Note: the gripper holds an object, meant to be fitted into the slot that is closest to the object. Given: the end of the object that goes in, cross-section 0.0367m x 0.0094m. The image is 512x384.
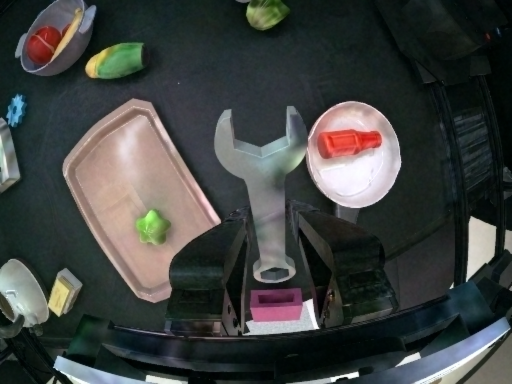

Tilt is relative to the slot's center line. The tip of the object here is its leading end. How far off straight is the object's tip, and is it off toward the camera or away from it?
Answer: 6°, away from the camera

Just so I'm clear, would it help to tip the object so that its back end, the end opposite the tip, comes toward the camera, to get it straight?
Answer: No

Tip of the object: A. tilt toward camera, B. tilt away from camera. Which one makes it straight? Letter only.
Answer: A

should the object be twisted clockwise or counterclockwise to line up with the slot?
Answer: clockwise

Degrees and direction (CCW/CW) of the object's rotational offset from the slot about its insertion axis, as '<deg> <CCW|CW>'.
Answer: 3 CCW

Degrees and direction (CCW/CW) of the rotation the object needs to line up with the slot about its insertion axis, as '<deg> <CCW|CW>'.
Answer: 3 CW

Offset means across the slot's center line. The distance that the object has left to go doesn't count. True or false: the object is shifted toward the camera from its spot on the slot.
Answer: False
